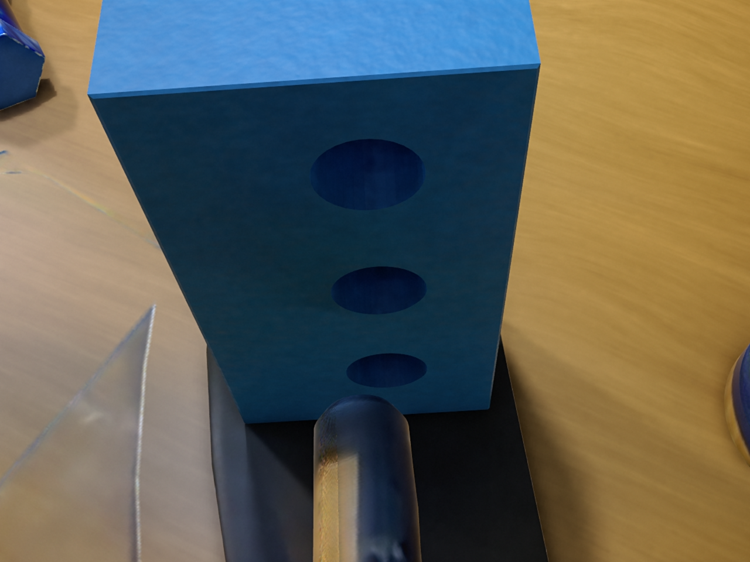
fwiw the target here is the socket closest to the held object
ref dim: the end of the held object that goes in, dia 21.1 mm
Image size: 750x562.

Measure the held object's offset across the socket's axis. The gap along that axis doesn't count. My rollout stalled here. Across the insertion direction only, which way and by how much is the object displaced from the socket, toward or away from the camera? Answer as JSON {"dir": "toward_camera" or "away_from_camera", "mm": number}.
{"dir": "away_from_camera", "mm": 3}

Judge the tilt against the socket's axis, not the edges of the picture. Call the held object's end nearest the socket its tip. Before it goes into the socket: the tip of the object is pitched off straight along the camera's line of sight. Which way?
Away from the lens

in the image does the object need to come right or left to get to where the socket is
right
